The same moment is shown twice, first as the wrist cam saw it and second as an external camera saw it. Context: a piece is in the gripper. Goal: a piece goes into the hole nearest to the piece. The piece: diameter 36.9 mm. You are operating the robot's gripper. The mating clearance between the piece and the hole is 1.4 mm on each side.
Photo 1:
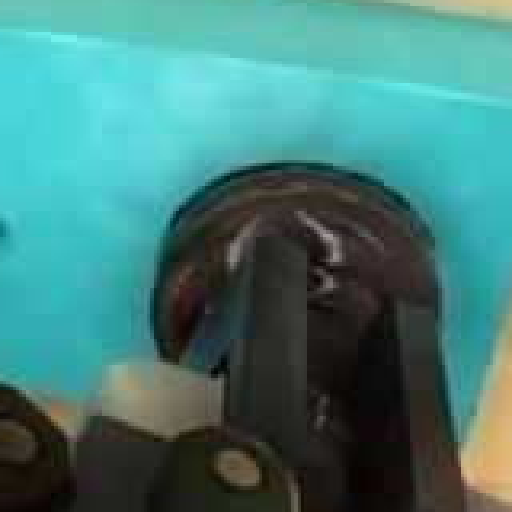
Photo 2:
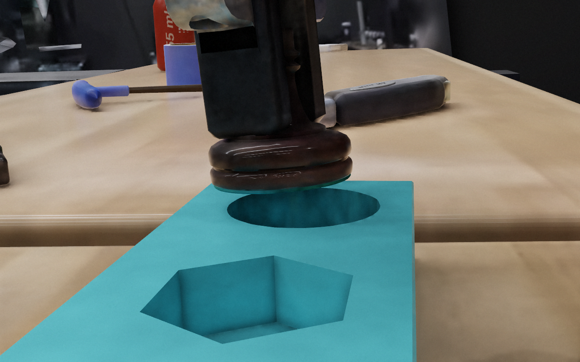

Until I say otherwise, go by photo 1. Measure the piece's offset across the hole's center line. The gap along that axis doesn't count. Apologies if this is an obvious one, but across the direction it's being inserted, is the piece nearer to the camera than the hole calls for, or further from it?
nearer

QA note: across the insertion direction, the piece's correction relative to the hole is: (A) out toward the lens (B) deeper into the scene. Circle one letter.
B

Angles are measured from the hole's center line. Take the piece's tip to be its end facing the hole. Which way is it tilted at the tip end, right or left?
left

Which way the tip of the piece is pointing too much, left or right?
It points too much to the left.

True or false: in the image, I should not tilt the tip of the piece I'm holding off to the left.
True

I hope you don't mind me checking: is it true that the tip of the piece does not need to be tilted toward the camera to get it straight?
No
